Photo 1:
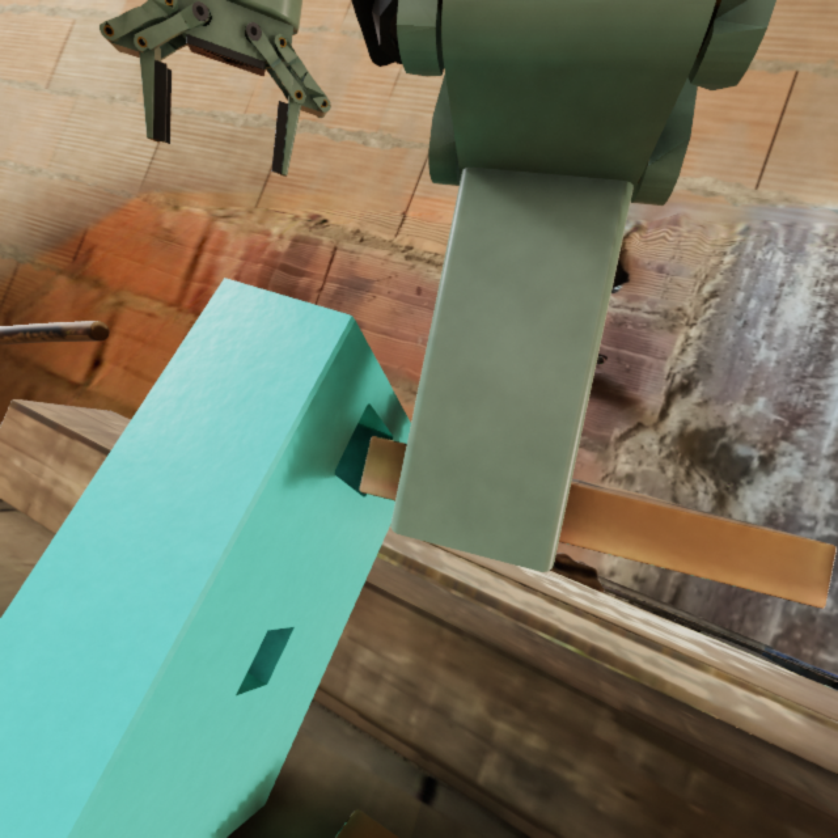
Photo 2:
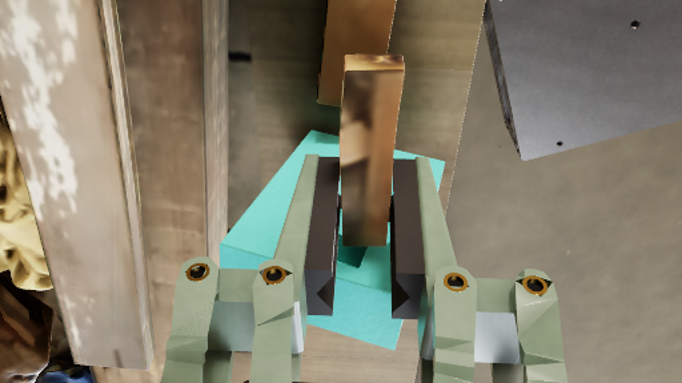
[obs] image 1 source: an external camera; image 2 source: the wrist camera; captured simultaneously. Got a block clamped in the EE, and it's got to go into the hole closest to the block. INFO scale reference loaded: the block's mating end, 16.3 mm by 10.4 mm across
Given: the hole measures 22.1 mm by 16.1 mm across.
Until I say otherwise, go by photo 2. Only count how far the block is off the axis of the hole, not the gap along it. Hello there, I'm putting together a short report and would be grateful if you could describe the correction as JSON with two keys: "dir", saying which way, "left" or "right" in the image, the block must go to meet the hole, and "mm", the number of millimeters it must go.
{"dir": "left", "mm": 10}

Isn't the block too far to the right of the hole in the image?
Yes

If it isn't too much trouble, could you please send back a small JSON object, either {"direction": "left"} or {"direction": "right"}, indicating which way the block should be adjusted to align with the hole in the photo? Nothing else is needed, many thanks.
{"direction": "left"}

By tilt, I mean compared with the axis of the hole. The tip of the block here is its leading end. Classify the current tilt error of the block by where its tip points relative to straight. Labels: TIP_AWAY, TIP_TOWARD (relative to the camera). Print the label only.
TIP_AWAY

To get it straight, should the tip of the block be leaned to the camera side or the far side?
Lean it 8° to the camera side.

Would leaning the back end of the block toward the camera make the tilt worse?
Yes

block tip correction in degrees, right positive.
-5

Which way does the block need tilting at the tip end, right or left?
Left

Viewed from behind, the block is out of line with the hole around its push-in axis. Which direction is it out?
Counterclockwise

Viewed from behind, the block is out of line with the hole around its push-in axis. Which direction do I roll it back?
Clockwise

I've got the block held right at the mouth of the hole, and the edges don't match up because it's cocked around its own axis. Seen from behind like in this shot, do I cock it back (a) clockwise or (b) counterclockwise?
a
